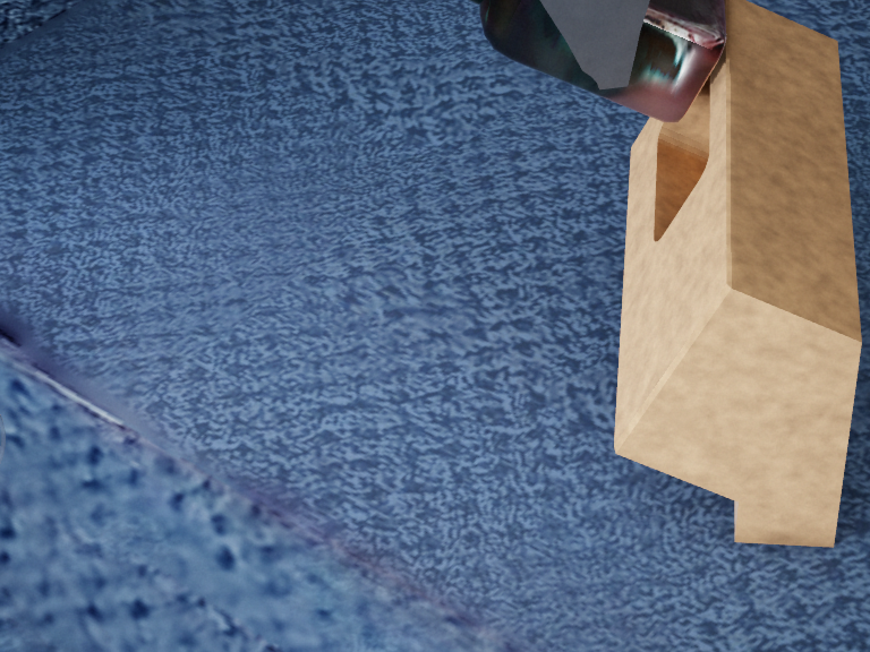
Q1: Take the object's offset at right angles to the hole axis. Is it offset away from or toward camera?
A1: Away
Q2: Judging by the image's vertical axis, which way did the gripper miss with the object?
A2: Up
